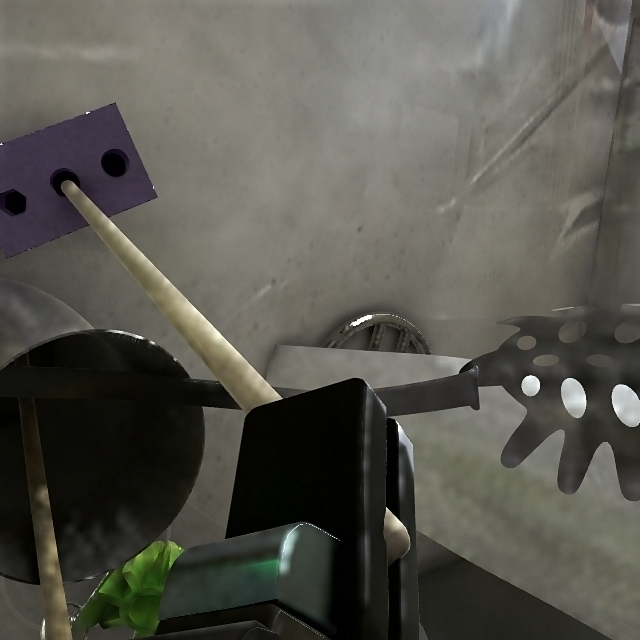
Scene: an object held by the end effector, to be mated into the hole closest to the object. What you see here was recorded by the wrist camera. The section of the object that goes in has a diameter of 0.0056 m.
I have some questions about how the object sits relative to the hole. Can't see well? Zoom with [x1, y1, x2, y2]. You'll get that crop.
[10, 140, 110, 240]
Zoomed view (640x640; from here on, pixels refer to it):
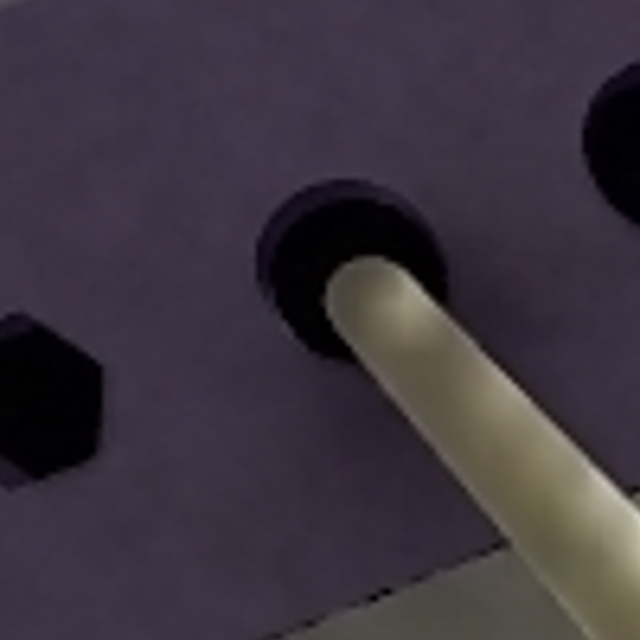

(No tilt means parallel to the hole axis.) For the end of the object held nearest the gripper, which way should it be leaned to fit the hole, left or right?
left

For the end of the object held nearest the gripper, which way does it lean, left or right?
right

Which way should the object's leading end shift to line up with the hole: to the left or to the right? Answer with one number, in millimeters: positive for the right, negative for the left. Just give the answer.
-0.8

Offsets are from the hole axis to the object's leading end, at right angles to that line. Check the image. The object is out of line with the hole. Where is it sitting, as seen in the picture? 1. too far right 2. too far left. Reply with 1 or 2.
1

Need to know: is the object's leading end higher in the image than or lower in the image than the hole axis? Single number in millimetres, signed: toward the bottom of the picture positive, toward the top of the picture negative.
1.6

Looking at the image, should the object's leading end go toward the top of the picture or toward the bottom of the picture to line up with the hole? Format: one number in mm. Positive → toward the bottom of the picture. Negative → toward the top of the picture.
-1.6

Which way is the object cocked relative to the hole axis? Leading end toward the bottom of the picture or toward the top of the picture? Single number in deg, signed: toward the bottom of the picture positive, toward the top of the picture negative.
-14

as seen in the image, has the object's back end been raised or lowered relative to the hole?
it's been lowered.

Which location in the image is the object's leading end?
(367, 296)

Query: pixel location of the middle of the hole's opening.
(352, 270)

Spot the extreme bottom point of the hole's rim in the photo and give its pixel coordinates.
(357, 363)

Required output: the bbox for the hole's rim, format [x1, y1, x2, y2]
[255, 179, 447, 362]

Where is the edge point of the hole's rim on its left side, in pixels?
(254, 269)

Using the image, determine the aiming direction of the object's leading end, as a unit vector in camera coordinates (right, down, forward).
[-0.49, -0.37, 0.79]

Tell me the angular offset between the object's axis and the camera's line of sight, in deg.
16

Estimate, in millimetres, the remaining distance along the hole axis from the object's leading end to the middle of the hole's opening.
Can't tell exactly from nearly end-on: roughly 0 to 23 mm. A side view would settle it.

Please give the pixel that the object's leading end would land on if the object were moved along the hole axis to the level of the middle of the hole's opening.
(367, 297)
